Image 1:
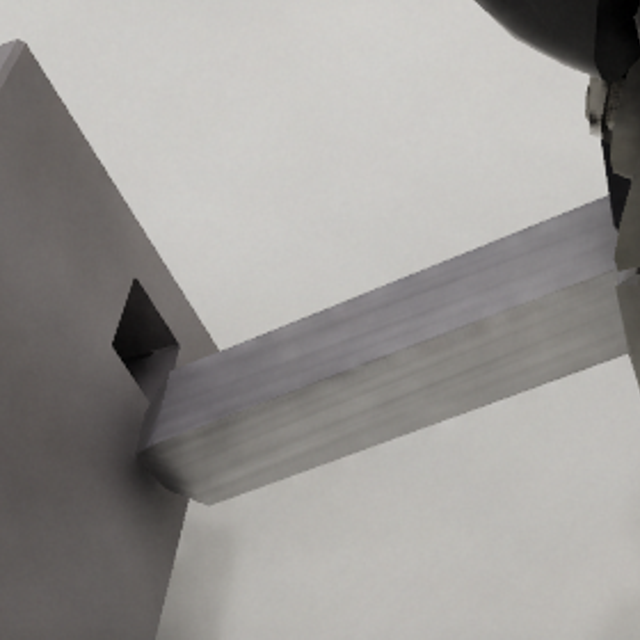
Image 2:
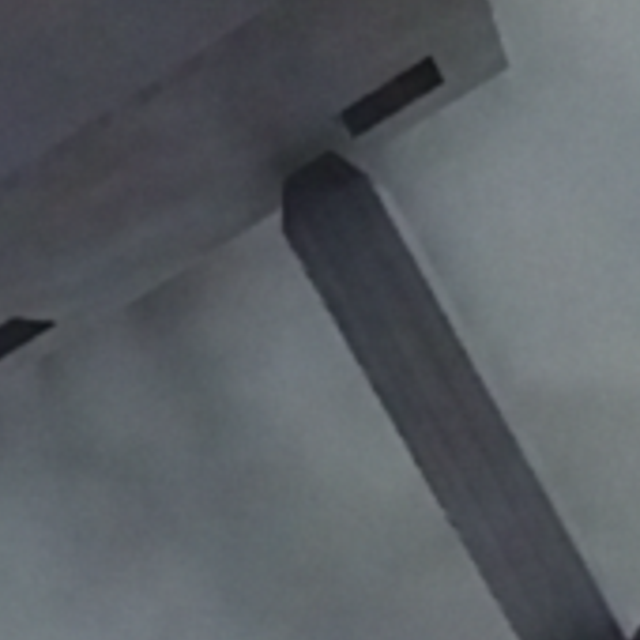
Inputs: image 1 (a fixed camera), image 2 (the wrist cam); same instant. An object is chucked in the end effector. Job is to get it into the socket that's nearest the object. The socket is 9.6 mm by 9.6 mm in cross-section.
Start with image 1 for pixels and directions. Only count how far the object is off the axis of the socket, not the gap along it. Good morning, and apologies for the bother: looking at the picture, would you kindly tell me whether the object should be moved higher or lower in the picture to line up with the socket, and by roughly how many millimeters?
Higher, by 9.5 mm
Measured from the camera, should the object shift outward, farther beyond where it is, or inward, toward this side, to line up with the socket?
Outward
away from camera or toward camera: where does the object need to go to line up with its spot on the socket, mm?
away from camera, 4.0 mm
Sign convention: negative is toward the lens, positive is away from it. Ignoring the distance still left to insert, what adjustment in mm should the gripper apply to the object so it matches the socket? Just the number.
4.0
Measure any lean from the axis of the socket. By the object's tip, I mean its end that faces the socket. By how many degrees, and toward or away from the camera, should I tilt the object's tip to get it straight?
3.5 degrees, toward the camera.
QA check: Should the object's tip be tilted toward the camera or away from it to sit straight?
The tip should be tilted 3.5° toward the camera.
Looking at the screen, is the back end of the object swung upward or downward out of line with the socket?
upward
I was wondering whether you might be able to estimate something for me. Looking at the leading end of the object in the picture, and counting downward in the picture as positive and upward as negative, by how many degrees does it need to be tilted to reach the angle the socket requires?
-5.6°
